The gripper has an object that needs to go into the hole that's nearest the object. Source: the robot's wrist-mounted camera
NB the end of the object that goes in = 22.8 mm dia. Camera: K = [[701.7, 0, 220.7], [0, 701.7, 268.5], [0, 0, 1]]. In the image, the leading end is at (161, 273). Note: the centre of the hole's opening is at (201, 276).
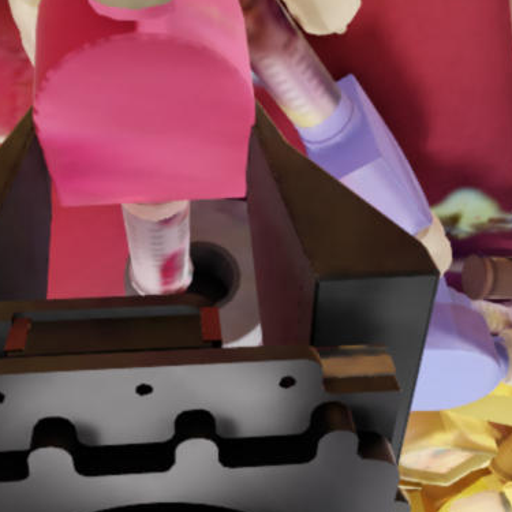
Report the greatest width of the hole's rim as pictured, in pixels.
65 px

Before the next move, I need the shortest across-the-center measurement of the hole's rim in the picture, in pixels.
58 px

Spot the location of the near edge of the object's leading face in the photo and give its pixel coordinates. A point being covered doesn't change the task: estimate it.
(161, 302)

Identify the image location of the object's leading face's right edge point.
(193, 272)

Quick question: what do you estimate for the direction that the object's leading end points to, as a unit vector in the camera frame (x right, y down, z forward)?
[-0.04, 0.43, 0.90]

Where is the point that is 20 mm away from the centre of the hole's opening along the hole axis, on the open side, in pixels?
(202, 251)

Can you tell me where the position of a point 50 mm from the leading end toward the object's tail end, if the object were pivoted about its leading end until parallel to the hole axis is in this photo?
(156, 203)

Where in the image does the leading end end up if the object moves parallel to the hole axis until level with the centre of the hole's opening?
(161, 274)

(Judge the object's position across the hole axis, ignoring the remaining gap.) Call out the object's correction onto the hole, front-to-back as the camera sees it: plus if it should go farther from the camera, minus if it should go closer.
-1 mm

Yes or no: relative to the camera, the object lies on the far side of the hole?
Yes

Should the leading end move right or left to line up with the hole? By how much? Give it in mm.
Right, 15 mm

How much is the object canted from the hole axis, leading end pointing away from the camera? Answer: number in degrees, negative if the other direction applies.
0

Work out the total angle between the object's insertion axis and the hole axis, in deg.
1 degree
